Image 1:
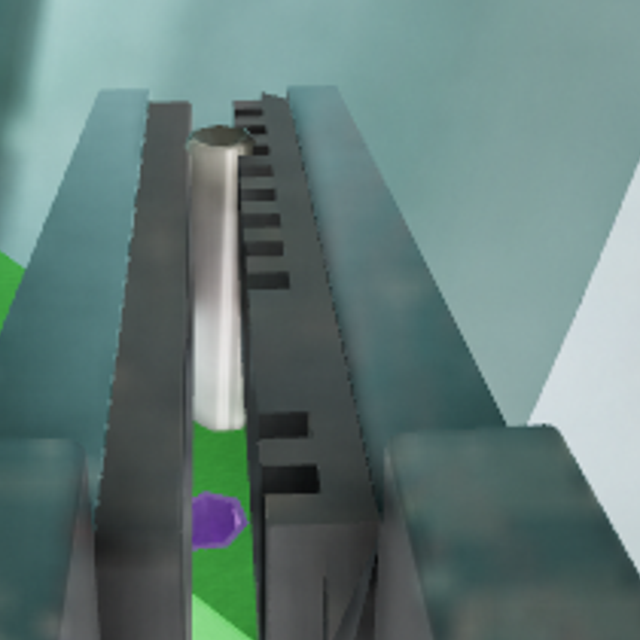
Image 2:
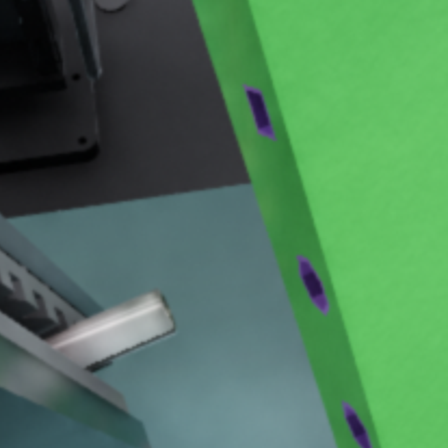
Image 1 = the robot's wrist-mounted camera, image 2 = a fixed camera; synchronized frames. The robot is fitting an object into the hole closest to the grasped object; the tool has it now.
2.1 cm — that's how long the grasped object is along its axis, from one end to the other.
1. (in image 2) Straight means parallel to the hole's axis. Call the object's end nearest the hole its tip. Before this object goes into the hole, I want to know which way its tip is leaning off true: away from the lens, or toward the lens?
Toward the lens
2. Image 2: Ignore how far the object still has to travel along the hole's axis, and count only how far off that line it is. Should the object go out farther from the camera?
Yes
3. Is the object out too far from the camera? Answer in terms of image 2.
No
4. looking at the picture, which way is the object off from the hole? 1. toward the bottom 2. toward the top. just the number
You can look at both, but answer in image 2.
2
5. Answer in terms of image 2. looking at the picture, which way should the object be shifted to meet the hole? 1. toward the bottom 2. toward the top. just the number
1
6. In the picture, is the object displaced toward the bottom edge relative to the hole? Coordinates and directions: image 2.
No
